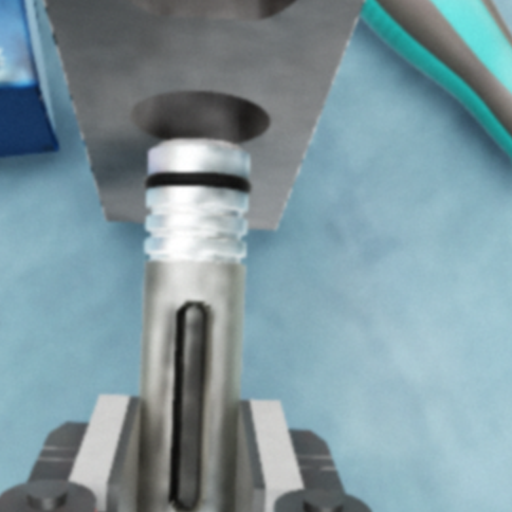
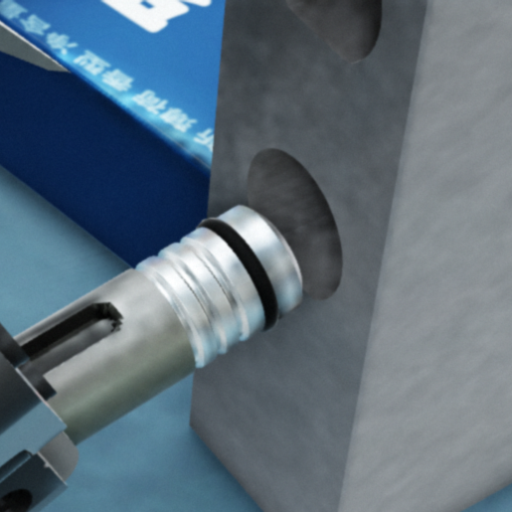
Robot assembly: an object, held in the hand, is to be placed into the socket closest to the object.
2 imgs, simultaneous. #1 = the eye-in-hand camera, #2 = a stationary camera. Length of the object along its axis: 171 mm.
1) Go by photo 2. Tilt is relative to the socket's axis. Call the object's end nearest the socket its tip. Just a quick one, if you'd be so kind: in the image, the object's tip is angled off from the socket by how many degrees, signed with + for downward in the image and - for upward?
-7°

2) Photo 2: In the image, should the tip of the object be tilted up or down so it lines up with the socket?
down

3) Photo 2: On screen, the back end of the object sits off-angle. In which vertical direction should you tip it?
Up

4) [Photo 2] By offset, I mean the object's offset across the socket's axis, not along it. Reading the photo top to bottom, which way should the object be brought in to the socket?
Toward the top

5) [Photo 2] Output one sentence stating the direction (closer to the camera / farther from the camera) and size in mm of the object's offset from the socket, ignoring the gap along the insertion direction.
The object is 3.1 mm farther from the camera.

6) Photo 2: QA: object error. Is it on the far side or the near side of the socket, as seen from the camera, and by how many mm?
Far side, 3.1 mm

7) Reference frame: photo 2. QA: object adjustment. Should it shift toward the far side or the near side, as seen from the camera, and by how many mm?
Near side, 3.1 mm

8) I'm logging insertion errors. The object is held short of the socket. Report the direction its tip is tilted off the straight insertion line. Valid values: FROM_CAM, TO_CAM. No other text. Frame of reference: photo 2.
TO_CAM

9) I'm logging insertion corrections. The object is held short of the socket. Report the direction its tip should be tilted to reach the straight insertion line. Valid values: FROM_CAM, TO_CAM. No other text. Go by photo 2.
FROM_CAM
